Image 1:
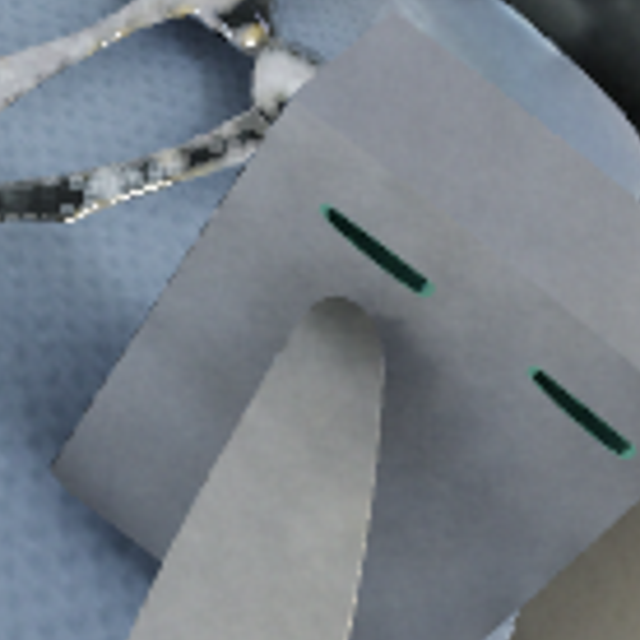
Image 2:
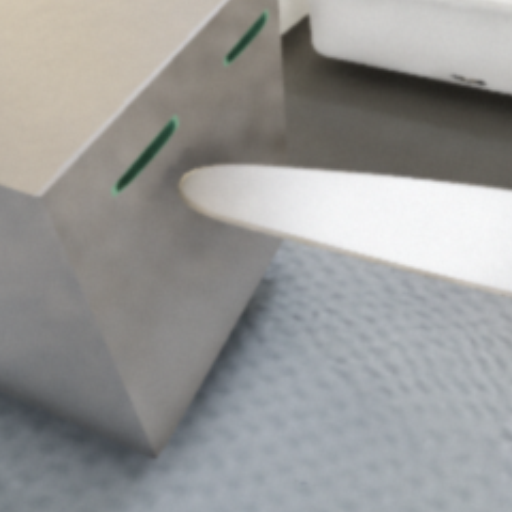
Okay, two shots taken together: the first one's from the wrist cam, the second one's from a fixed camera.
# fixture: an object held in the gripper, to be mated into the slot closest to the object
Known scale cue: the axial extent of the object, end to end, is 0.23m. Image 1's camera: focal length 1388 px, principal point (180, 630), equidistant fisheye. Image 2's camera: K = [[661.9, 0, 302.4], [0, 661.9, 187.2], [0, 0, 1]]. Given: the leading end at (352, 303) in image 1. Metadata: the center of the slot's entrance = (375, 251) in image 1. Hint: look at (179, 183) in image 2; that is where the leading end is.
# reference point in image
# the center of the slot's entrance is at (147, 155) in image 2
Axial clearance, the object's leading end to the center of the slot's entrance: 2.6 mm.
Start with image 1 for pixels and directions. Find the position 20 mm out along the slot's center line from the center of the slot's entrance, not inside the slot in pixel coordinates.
(311, 333)
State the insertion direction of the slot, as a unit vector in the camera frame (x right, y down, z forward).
[0.40, -0.60, 0.70]
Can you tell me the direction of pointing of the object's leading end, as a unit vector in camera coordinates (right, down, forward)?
[0.26, -0.73, 0.63]
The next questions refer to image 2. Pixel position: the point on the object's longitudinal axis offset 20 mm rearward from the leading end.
(334, 210)
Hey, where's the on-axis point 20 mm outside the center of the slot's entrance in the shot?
(299, 200)
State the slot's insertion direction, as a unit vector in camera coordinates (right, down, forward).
[-0.92, -0.26, 0.29]
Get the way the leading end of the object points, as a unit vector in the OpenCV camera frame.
[-0.98, -0.17, 0.11]
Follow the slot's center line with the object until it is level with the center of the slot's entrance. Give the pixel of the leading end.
(161, 178)
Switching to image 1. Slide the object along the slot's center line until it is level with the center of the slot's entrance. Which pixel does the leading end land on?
(360, 293)
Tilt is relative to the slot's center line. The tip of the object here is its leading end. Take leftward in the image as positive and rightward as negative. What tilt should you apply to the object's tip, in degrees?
-8°
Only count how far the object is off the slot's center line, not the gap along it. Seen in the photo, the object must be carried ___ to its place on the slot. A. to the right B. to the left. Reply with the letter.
A
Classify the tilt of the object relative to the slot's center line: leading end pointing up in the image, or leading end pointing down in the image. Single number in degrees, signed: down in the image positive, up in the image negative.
-9
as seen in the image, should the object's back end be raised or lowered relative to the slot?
it should be raised.
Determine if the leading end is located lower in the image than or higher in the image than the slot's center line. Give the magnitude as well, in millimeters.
5.3 mm lower
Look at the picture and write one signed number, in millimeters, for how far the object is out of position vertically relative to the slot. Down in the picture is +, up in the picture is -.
+5.3 mm
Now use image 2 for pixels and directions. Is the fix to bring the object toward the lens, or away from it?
Toward the lens, 5.0 mm.
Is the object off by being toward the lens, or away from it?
Away from the lens, 5.0 mm.
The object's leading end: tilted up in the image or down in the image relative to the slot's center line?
Down
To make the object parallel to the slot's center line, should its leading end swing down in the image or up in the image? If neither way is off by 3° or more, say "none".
Up
